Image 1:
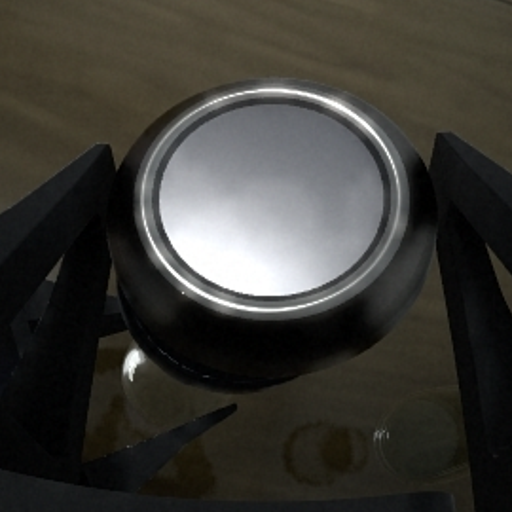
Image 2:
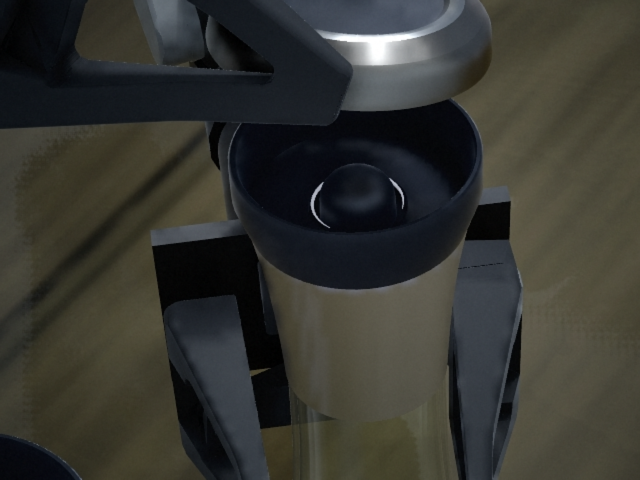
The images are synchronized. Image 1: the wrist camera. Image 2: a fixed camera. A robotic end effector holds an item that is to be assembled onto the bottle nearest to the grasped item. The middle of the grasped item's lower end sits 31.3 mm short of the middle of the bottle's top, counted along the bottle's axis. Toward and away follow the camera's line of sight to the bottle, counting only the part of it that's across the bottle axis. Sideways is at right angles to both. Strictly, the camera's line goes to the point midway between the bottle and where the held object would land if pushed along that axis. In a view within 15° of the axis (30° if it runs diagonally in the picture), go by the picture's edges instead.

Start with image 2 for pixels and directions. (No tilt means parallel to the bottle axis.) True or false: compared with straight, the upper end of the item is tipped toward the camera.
False
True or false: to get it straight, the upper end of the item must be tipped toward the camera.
True
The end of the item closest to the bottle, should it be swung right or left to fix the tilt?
It should be swung right.
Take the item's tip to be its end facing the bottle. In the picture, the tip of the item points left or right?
left
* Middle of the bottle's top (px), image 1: [240, 271]
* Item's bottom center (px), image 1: [272, 220]
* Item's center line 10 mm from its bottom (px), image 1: [271, 196]
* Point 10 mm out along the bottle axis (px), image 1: [248, 257]
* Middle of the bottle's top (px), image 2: [354, 150]
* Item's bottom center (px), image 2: [348, 45]
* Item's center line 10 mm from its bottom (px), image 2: [352, 4]
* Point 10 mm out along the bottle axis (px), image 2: [353, 117]
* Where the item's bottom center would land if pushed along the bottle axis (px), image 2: [354, 152]
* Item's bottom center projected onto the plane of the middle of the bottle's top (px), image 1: [242, 271]
